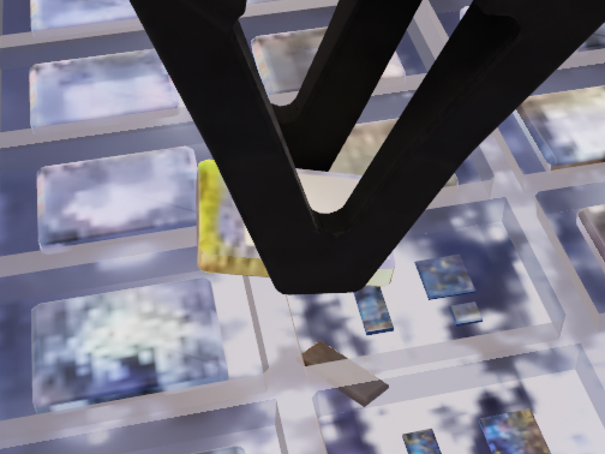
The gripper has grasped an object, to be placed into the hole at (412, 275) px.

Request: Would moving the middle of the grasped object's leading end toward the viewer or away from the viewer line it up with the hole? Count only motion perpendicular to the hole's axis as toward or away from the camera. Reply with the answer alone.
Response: Away
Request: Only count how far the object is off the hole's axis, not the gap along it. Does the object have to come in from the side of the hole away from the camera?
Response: No
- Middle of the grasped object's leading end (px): (290, 233)
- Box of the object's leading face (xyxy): [195, 180, 391, 290]
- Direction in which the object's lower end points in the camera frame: [-0.22, 0.75, 0.63]
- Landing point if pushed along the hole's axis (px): (295, 285)
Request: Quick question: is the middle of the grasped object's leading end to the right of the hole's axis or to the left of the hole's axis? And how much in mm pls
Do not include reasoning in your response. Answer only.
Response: Left, 21 mm
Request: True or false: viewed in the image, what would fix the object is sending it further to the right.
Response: True
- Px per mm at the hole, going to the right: 5.5
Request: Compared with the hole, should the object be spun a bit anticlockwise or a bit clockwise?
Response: anticlockwise
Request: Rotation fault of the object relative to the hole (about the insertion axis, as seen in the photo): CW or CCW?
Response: CW
